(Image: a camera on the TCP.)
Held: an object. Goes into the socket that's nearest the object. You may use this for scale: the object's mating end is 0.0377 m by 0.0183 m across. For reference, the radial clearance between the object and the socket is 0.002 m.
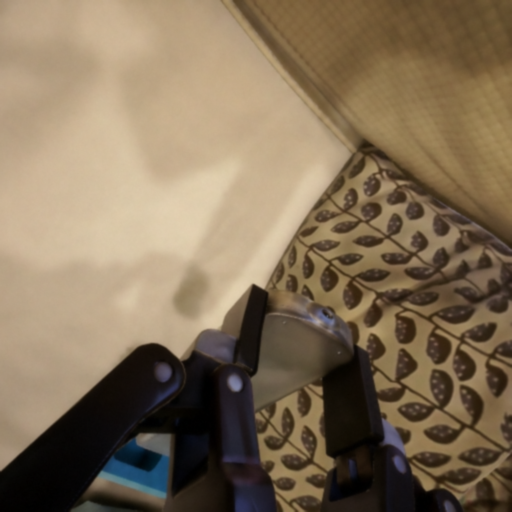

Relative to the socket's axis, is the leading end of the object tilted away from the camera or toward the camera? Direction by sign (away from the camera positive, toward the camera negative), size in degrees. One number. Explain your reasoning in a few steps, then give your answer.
Leading end at (153, 443)
50 mm back along its center line: (186, 419)
If it were straight, that would be at (198, 439)
The difference has a component of 10.3 px toward the camera
At about 1.46 px/mm, that's 10.3 / 1.46 = 7.1 mm
Its tail end leans asin(7.1 / 50) = 8° that way, so its leading end points away from the camera
=> 8

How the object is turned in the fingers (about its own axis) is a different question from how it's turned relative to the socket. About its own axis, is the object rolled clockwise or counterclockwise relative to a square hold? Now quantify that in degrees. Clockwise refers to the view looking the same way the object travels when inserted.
counterclockwise, 3 degrees

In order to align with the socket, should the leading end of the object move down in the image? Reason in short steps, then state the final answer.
Leading end at (153, 443), socket at (138, 449)
Gap along the axis ≈ 45.0 mm
Pushed straight in, it lands at (123, 445)
Its miss has a component of 4.9 px up in the image
Scale that way ≈ 1.54 px/mm
Offset = 4.9 / 1.54 = 3.2 mm
=> yes

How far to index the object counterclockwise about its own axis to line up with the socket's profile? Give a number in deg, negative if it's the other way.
2

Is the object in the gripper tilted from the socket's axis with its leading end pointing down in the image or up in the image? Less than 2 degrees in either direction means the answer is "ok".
down

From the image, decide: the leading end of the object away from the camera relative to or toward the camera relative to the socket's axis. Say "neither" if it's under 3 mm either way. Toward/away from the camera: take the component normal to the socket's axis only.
toward
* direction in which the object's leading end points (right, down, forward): [-0.56, 0.60, 0.57]
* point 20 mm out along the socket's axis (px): (152, 448)
